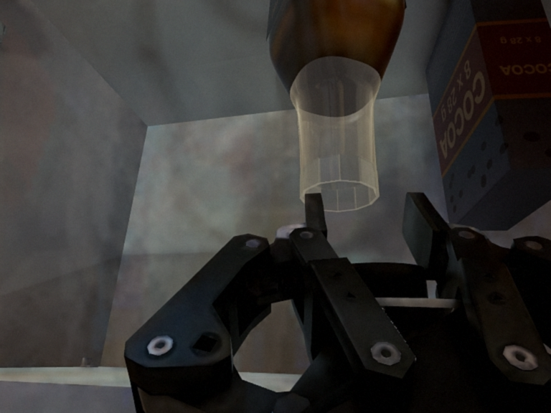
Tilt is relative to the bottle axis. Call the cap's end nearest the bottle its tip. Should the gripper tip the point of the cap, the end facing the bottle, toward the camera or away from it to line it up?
Away from it

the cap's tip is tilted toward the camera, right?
yes

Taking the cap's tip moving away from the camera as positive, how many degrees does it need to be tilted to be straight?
5.2°

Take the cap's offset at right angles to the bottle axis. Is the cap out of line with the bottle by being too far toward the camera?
Yes

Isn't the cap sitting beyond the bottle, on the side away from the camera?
No

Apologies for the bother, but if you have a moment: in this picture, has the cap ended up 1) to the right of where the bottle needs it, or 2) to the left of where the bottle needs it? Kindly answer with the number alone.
1

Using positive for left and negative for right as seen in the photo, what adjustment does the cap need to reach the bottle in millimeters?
+11.8 mm
